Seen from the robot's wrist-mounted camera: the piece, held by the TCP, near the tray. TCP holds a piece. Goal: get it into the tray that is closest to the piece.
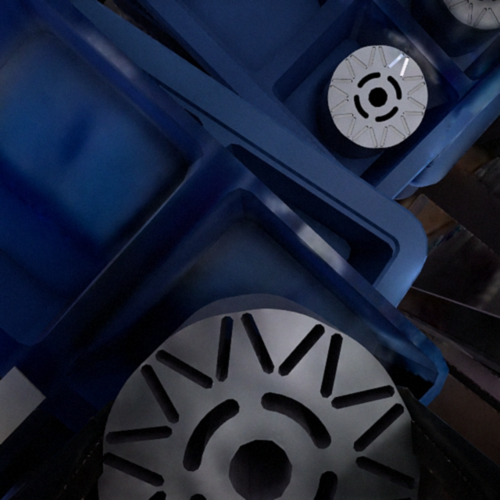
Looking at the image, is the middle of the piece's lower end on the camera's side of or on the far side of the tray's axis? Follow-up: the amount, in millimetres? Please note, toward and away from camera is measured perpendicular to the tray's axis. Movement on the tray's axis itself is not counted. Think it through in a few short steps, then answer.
Leading end at (254, 399), tray at (254, 375)
Gap along the axis ≈ 10.2 mm
Pushed straight in, it lands at (253, 386)
Its miss has a component of 11.0 px away from the camera
Scale that way ≈ 2.55 px/mm
Offset = 11.0 / 2.55 = 4.3 mm
Answer: 4.3 mm to the far side
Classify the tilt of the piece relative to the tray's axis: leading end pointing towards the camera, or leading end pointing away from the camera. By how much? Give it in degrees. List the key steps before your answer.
If it were straight, the piece would be seen about 28° from end-on
It's seen about 22° from end-on
Its rear end leans 28 - 22 = 6° towards the camera, so its leading end points away from the camera
Answer: 6° away
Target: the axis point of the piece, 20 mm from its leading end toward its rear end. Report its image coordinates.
(257, 427)
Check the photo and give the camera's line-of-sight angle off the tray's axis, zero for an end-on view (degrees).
24
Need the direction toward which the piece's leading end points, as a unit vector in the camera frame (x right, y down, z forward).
[-0.02, 0.04, 1.00]
